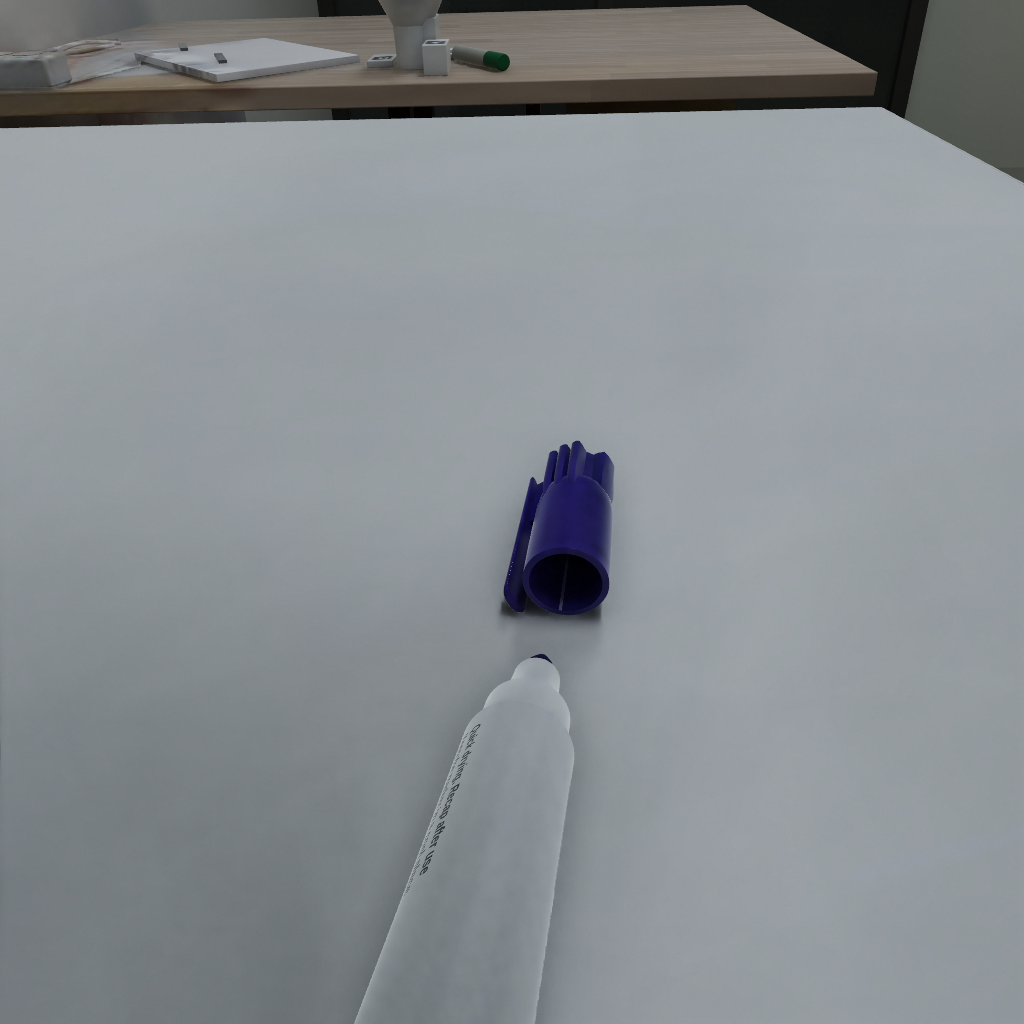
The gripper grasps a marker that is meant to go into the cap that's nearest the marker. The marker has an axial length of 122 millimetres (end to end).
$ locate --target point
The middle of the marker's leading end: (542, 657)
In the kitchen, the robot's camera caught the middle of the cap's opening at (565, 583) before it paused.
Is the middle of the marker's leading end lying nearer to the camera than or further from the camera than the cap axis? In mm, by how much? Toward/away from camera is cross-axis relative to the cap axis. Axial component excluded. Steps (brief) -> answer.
Leading end at (542, 657), cap at (565, 583)
Gap along the axis ≈ 18.7 mm
Pushed straight in, it lands at (553, 584)
Its miss has a component of 3.7 px further from the camera
Scale that way ≈ 4.3 px/mm
Offset = 3.7 / 4.3 = 0.9 mm
Answer: 0.9 mm further
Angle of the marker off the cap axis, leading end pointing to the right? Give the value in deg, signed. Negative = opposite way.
+3
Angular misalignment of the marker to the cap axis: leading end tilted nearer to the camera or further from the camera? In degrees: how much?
18 degrees further
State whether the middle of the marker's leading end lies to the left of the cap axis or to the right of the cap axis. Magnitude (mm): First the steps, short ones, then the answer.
Leading end at (542, 657), cap at (565, 583)
Gap along the axis ≈ 18.7 mm
Pushed straight in, it lands at (553, 584)
Its miss has a component of 12.2 px to the left
Scale that way ≈ 5.58 px/mm
Offset = 12.2 / 5.58 = 2.2 mm
Answer: 2.2 mm left
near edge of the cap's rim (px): (569, 554)
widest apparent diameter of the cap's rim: 73 px
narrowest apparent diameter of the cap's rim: 56 px
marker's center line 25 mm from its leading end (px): (521, 738)
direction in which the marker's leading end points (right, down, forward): [0.15, -0.28, 0.95]
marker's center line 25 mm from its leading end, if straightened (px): (523, 783)
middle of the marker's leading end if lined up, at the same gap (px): (556, 656)
